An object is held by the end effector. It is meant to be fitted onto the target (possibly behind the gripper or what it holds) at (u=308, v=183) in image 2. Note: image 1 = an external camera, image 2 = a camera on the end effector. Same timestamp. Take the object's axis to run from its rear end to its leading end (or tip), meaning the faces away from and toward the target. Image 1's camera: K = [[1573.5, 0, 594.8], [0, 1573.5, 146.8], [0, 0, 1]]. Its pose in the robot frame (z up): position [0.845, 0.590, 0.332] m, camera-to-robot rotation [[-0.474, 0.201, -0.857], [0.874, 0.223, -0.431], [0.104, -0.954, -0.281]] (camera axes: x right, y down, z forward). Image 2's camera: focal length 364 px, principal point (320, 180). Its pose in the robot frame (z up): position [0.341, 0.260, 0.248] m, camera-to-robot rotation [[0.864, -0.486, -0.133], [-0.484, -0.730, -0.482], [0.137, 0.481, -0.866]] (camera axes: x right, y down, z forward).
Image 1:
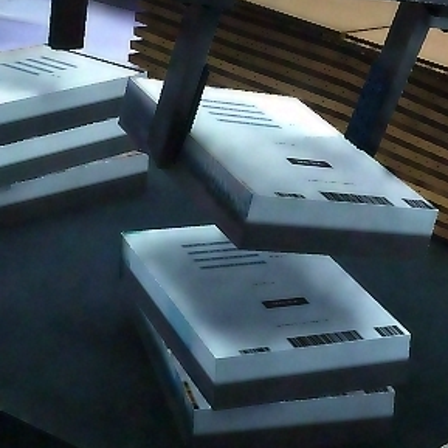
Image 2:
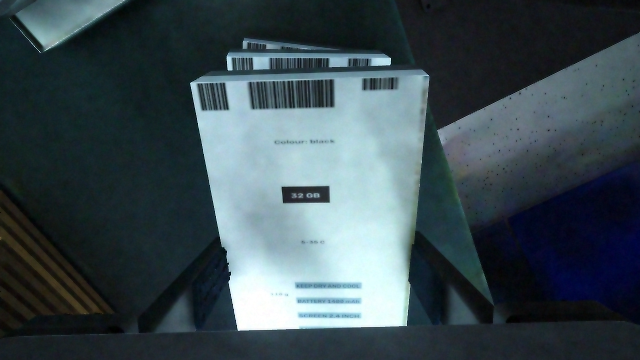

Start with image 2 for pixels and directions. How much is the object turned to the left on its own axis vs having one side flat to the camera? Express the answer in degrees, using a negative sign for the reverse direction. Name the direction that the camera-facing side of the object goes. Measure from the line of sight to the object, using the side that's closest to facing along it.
+7
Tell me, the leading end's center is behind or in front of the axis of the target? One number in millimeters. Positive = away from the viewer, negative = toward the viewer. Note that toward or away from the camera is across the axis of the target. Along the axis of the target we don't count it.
-3
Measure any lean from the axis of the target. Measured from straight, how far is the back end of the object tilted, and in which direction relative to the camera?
5°, toward the camera
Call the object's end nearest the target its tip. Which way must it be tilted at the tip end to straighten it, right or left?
left
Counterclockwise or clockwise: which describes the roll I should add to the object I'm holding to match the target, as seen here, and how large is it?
Clockwise, 4°.
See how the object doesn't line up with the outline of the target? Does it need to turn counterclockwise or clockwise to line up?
clockwise
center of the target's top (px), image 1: (257, 280)
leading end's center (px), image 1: (264, 189)
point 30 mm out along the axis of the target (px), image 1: (260, 219)
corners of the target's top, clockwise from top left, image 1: (119, 232), (291, 217), (412, 333), (215, 358)
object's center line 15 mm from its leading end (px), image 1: (272, 159)
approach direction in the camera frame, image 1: [-0.10, 0.95, 0.28]
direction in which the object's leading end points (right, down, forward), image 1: [-0.28, 0.93, 0.22]
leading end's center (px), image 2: (319, 221)
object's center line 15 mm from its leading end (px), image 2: (317, 238)
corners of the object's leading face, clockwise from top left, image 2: (210, 70), (416, 64), (396, 328), (253, 326)
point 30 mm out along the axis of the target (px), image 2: (314, 209)
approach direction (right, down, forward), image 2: [-0.14, -0.48, 0.87]
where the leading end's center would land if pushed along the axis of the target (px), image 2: (309, 178)
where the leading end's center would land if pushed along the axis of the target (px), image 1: (259, 282)
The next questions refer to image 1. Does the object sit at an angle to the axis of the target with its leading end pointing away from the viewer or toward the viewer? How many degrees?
toward, 1°
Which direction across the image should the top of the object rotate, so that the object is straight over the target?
Left
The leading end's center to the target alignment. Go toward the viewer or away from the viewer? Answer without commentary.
away
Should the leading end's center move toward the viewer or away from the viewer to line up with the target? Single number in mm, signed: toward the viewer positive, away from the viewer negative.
-3
